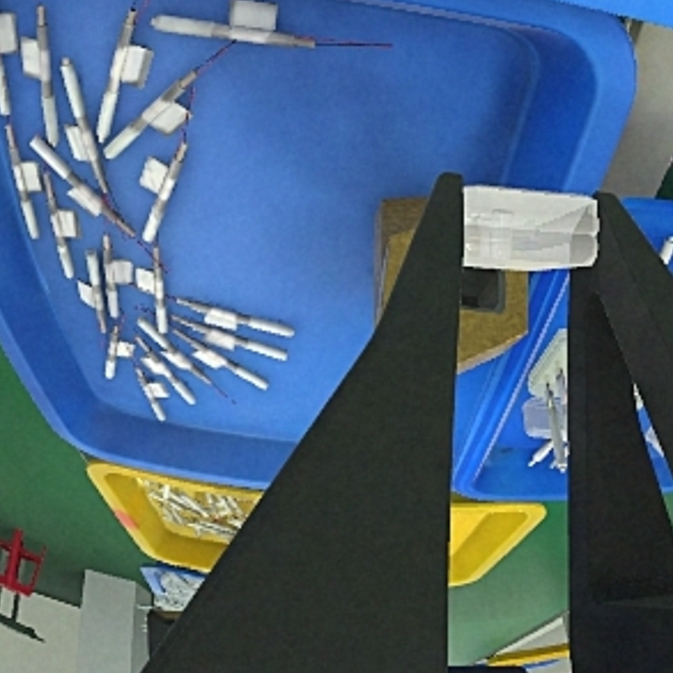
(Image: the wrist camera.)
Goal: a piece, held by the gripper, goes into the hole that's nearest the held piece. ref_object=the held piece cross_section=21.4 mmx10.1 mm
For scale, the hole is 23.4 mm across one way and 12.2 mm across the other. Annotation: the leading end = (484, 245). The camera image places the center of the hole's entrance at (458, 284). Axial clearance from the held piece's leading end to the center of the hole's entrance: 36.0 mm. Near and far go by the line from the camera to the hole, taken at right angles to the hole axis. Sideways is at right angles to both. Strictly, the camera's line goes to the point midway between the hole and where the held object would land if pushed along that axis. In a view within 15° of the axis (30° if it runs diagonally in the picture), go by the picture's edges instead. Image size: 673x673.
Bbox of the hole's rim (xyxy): [414, 258, 499, 309]
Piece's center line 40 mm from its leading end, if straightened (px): (540, 151)
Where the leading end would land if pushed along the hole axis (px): (455, 293)
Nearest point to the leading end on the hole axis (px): (487, 234)
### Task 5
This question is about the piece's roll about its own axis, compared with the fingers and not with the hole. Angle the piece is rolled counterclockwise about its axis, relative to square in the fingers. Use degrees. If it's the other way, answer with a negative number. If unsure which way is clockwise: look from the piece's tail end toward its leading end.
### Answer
1
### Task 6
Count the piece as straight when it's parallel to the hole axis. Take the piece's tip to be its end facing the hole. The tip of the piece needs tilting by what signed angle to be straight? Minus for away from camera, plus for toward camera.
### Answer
+19°
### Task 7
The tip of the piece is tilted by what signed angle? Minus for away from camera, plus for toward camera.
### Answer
-19°
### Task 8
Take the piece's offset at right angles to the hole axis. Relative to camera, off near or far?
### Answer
Near
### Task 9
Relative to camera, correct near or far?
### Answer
Far
